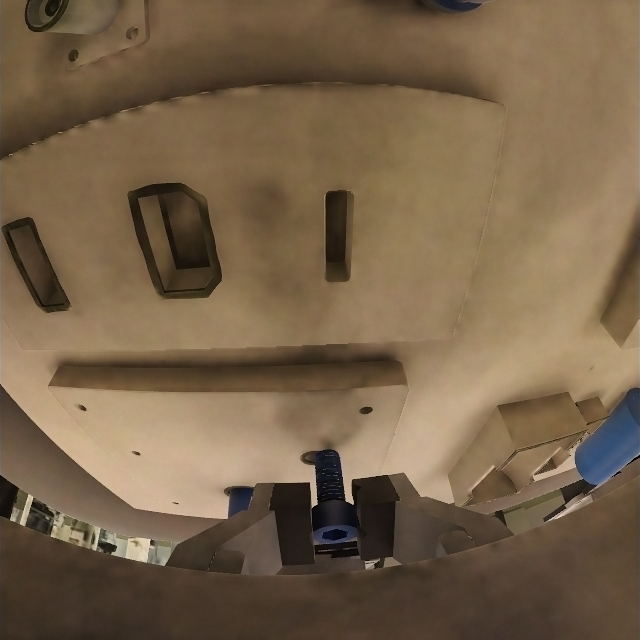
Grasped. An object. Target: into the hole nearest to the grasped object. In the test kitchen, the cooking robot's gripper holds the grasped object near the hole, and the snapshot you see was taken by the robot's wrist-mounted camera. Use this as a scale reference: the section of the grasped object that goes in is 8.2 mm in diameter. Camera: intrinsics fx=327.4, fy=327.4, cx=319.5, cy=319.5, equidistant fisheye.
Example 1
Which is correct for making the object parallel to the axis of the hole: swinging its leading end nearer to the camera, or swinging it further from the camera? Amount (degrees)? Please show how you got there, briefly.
Leading end at [327, 457]
20 mm back along its center line: [332, 510]
If it were straight, that would be at [331, 516]
The difference has a component of 3.9 px nearer to the camera
At about 0.89 px/mm, that's 3.9 / 0.89 = 4.4 mm
Its tail end leans asin(4.4 / 20) = 13° that way, so its leading end points further from the camera
So: 13° nearer

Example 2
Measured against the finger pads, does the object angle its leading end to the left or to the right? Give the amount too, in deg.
0°

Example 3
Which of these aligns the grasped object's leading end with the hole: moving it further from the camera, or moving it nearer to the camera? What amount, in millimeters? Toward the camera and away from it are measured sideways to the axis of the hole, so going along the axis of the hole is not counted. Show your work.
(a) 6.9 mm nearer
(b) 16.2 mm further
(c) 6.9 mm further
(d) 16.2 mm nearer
Leading end at [327, 457], hole at [318, 458]
Gap along the axis ≈ 3.0 mm
Pushed straight in, it lands at [326, 449]
Its miss has a component of 8.8 px nearer to the camera
Scale that way ≈ 1.28 px/mm
Offset = 8.8 / 1.28 = 6.9 mm
So: c

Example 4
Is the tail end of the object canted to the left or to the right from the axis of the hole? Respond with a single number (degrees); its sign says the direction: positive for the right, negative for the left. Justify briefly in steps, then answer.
Leading end at [327, 457]
20 mm back along its center line: [332, 510]
If it were straight, that would be at [331, 516]
The difference has a component of 1.6 px to the right
At about 3.52 px/mm, that's 1.6 / 3.52 = 0.5 mm
Its tail end leans asin(0.5 / 20) = 1° that way, so its leading end points to the left
So: 1

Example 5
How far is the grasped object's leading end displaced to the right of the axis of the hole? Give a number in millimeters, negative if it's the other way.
3.0

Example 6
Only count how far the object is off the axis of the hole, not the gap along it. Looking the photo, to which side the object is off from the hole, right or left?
Right
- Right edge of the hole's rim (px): [331, 457]
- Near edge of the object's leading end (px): [326, 449]
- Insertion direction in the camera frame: [-0.05, -0.65, 0.76]
